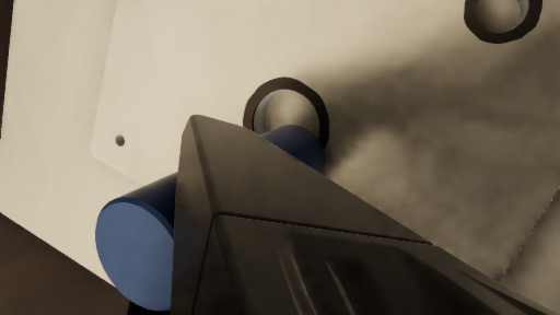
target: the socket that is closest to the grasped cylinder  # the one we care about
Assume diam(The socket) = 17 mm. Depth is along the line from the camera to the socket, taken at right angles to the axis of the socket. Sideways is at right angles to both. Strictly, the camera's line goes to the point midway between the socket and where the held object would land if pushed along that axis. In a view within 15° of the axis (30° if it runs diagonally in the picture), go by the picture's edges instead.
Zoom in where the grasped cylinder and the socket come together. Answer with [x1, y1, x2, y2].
[80, 0, 390, 310]
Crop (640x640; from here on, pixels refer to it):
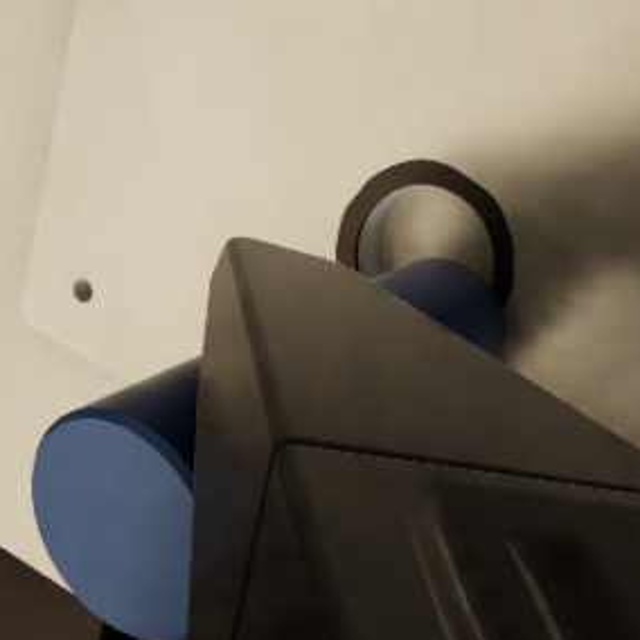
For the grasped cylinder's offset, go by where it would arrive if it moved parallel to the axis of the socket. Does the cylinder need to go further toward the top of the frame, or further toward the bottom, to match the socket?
Further toward the top
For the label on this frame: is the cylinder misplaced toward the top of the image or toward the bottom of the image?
Bottom
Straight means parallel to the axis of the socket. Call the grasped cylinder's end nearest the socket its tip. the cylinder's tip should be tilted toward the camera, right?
no
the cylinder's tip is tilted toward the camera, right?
yes
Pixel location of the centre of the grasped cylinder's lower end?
(441, 326)
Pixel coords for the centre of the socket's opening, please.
(422, 260)
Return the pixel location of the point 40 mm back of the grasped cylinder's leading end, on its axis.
(212, 472)
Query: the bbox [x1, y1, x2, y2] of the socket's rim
[355, 184, 494, 333]
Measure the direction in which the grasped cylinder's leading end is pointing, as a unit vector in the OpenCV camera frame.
[0.44, -0.26, 0.86]
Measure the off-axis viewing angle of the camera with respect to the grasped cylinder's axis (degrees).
29°
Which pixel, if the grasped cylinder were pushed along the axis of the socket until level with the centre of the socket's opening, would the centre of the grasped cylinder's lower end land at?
(445, 323)
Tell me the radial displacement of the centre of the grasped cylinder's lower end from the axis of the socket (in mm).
7.7 mm
